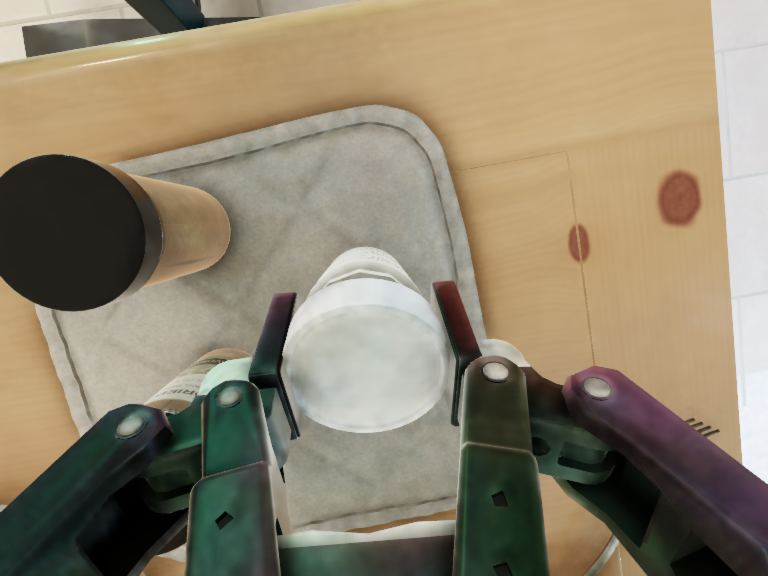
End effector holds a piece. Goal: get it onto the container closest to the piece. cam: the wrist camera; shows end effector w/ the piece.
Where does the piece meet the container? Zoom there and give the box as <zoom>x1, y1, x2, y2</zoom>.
<zoom>210, 240, 480, 510</zoom>
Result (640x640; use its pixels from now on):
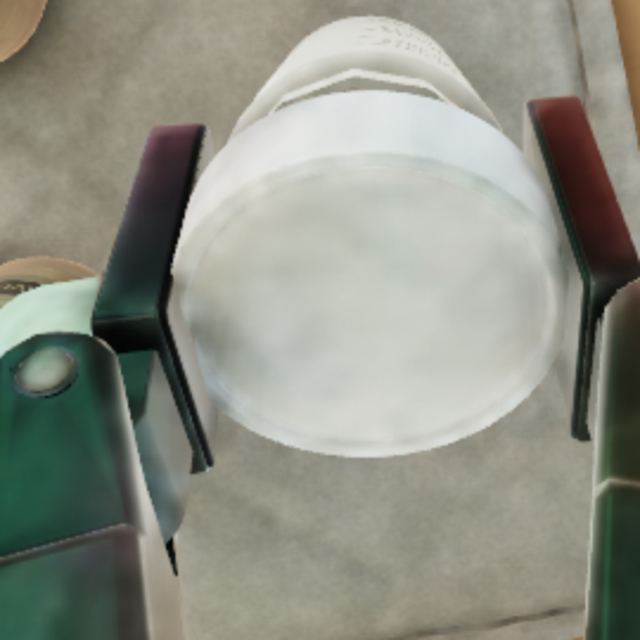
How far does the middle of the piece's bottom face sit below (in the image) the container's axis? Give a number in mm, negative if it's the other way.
0
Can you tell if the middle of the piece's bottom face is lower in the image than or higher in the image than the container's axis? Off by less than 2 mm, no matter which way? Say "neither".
neither
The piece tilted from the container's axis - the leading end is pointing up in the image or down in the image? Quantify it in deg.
22° up
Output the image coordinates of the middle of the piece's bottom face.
(370, 248)
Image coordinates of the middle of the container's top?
(367, 221)
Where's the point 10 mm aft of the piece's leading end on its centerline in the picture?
(372, 308)
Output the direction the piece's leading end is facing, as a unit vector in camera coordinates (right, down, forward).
[-0.05, -0.51, 0.86]
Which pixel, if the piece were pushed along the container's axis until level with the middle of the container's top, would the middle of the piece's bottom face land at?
(369, 224)
